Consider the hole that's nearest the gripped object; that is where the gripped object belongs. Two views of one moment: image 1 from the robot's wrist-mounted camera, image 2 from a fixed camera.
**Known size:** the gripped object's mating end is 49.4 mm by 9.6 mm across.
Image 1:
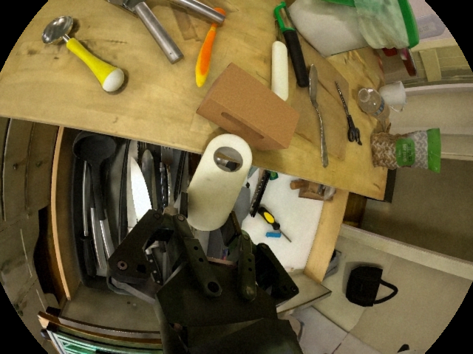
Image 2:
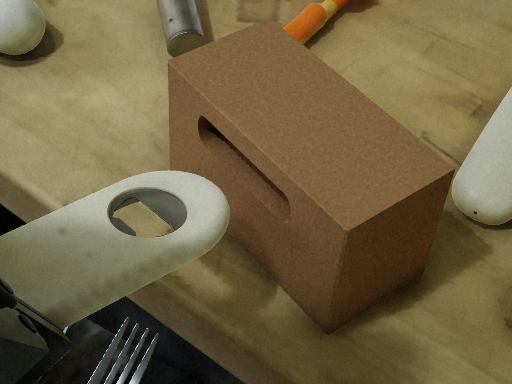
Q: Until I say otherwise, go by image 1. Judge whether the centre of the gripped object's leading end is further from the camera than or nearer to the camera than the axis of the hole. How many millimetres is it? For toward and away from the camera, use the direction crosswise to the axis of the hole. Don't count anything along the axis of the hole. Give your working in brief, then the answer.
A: Image 1: leading end at (238, 136), hole at (243, 126)
Image 2: leading end at (216, 188), hole at (242, 168)
Let g be the gap along the axis, d the offset away from image 1's camera, and s the offset to the right in image 1
s ≈ 0.1 mm
In image 1 it looks 12.1 mm out along the axis: 0.93 g + 0.37 d = 12.1
In image 2 it looks 2.2 mm across the axis (down is positive): 0.85 d + 0.53 s = 2.2
Solving: g = 12.0 mm, d = 2.5 mm
Final answer: 2.5 mm further

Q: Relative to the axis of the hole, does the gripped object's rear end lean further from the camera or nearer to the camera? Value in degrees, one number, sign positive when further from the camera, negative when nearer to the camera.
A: 0

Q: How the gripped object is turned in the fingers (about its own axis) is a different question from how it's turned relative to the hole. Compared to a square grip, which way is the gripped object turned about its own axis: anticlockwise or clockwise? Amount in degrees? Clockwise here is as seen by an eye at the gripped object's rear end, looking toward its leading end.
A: 13 deg anticlockwise

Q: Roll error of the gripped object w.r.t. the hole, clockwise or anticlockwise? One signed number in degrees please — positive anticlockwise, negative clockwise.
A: 14
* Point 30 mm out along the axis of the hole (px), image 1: (231, 151)
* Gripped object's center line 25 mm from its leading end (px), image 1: (228, 157)
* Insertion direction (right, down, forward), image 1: [0.40, -0.91, 0.10]
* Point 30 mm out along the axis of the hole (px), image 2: (171, 204)
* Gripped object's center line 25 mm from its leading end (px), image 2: (155, 219)
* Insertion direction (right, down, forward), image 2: [0.79, -0.42, 0.45]
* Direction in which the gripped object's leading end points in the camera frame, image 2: [0.79, -0.41, 0.45]
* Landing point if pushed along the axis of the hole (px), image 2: (243, 174)
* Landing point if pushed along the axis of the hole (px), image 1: (242, 126)

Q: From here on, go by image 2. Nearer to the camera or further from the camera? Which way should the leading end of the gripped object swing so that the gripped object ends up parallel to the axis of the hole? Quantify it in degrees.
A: 0 deg

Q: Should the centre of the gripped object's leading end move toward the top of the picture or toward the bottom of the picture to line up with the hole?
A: Up

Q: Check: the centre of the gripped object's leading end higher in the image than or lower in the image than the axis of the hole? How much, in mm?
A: 2.2 mm lower
